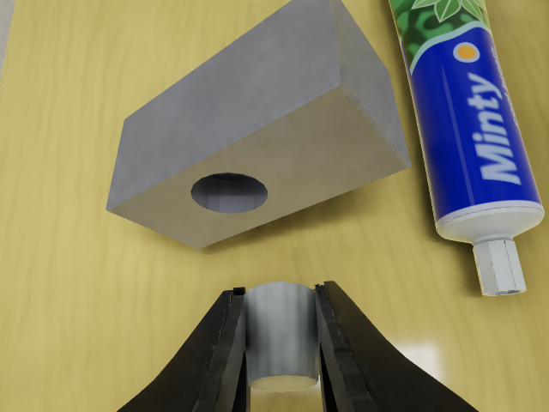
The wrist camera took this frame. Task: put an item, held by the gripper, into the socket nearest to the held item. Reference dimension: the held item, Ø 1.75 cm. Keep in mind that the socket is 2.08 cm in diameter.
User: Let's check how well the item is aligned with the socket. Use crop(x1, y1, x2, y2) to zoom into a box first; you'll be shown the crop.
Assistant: crop(180, 90, 500, 410)
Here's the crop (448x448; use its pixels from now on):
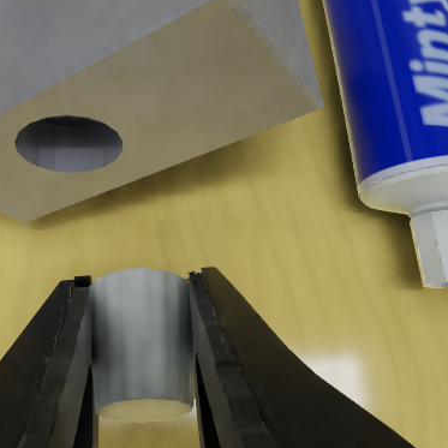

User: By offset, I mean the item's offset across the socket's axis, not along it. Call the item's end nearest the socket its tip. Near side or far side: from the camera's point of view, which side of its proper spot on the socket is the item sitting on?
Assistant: Near side

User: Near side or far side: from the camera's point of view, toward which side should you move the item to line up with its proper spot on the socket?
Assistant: Far side

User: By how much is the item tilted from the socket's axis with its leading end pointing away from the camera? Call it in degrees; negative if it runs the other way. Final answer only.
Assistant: +6
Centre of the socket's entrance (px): (69, 146)
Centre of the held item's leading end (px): (139, 289)
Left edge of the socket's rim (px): (15, 146)
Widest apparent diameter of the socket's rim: 108 px
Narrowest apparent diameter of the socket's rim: 56 px
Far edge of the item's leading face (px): (136, 309)
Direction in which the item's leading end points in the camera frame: [-0.03, -0.80, 0.60]
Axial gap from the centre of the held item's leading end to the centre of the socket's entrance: 28.9 mm
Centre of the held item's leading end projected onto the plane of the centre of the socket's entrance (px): (134, 142)
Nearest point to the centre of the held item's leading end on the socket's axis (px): (64, 292)
